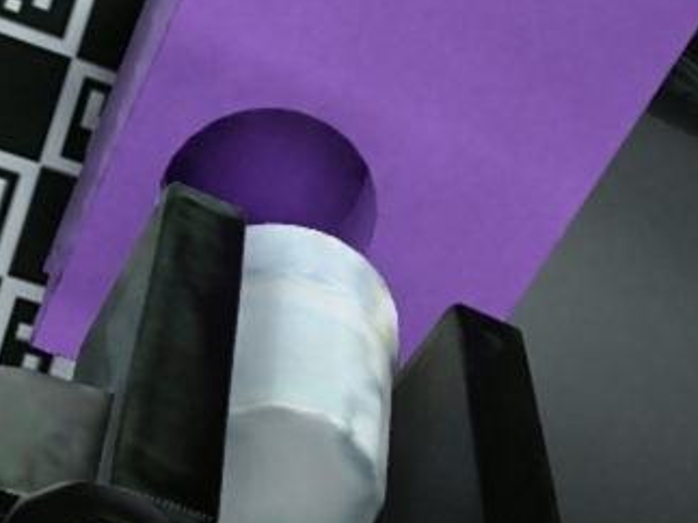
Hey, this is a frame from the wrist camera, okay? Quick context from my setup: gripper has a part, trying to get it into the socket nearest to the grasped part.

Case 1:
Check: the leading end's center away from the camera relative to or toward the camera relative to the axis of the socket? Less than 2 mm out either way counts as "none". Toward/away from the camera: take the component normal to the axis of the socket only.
Toward

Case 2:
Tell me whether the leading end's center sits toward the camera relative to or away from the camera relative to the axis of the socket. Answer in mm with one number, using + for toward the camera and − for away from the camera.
3.4

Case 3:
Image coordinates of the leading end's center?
(270, 332)

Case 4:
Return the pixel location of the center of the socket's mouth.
(266, 212)

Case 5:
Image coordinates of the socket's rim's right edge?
(379, 211)

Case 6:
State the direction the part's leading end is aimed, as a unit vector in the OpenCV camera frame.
[0.00, -0.51, 0.86]

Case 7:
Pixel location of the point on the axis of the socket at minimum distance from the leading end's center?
(268, 362)

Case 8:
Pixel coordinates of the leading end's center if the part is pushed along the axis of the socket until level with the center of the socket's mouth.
(268, 187)

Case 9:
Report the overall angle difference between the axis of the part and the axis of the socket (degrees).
1°
